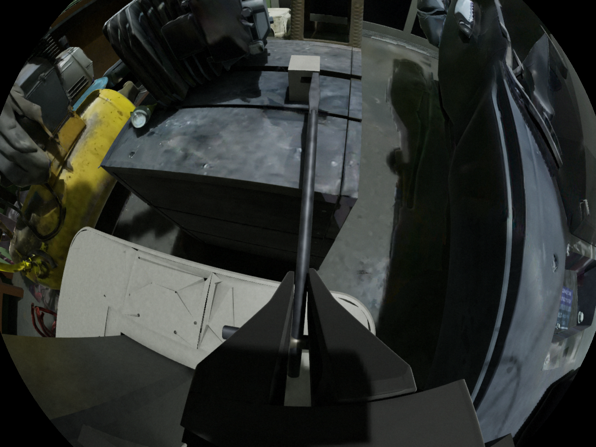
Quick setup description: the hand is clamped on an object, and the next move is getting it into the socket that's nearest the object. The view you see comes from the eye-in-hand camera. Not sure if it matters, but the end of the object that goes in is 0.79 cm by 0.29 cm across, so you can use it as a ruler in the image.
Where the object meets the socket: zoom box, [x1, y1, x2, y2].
[260, 10, 360, 110]
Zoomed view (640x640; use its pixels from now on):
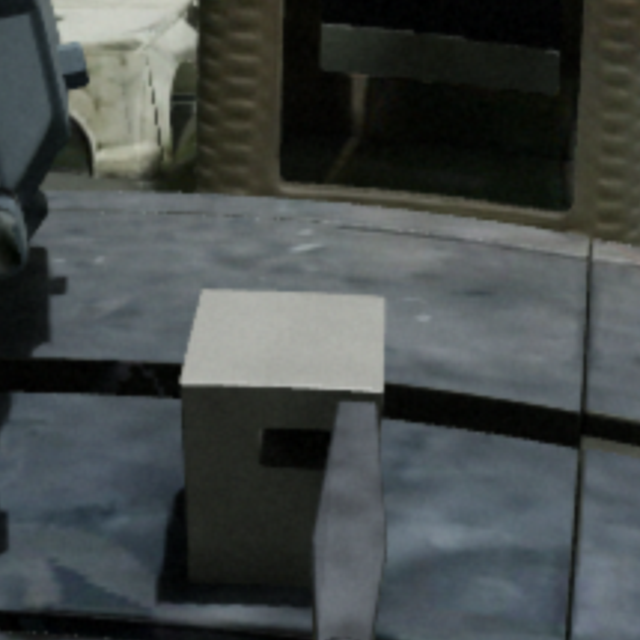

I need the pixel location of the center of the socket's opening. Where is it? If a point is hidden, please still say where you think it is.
(300, 449)

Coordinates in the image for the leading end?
(357, 403)

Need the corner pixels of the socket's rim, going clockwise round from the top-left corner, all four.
(258, 427), (343, 431), (341, 470), (258, 466)

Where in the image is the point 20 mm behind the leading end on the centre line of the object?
(352, 496)

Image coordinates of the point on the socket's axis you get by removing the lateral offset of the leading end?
(296, 491)

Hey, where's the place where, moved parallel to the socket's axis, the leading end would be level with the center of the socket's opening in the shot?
(358, 363)

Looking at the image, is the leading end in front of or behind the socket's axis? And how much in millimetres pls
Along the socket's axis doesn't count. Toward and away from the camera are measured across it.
15.7 mm in front

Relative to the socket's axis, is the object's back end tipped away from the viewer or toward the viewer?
Away

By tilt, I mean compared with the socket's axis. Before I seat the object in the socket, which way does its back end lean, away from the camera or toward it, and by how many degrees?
Away from the camera, by 7 degrees.

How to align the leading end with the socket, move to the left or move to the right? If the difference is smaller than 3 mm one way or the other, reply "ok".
Left
